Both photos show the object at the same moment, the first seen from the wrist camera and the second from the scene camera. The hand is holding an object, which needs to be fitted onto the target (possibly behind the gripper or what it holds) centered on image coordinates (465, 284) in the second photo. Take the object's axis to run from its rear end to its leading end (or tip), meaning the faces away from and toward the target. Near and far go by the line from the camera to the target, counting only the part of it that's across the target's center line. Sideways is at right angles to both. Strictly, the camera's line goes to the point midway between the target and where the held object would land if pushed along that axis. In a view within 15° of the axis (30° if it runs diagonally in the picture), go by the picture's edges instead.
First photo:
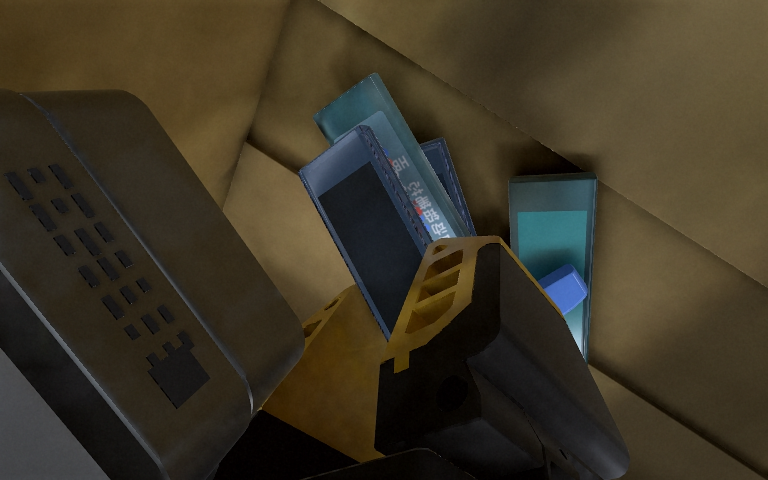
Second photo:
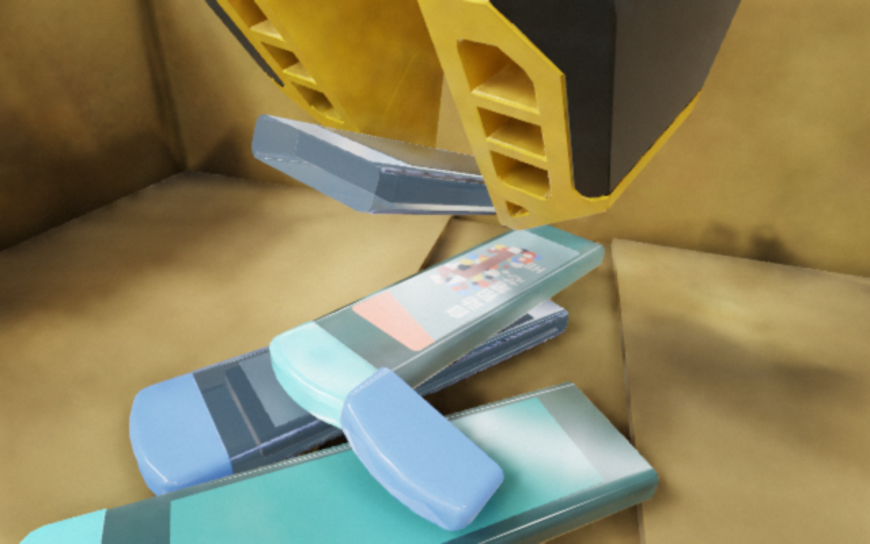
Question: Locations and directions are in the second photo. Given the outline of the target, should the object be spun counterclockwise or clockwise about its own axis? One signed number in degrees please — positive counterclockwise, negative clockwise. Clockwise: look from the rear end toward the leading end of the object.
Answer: -4
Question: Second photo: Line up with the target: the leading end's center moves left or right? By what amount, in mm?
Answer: 3.4 mm right
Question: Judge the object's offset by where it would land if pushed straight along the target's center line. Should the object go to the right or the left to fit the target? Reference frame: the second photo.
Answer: It should go to the right.
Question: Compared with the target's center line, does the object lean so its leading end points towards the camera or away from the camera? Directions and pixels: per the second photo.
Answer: Towards
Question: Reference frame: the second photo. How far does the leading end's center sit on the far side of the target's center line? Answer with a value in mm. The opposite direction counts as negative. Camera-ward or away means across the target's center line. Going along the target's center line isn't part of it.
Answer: -5.4
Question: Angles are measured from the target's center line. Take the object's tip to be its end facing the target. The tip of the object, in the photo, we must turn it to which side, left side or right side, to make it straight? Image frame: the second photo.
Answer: right
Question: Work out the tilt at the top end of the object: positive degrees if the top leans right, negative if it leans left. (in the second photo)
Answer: +13°
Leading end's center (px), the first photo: x=405, y=272
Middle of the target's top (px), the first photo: x=415, y=223
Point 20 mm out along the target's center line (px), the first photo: x=401, y=247
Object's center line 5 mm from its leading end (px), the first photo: x=399, y=276
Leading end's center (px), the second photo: x=460, y=195
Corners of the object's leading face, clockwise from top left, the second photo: x=250, y=155, x=502, y=185, x=582, y=217, x=367, y=217
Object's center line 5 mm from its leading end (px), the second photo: x=467, y=175
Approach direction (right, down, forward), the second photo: [-0.06, 0.87, 0.50]
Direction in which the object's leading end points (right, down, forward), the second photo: [-0.30, 0.90, 0.31]
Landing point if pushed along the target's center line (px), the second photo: x=452, y=293
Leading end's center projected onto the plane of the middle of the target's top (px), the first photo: x=424, y=235
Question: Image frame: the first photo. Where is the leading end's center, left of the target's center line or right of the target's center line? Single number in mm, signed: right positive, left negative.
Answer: 5.7
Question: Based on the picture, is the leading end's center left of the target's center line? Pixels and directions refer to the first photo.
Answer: No
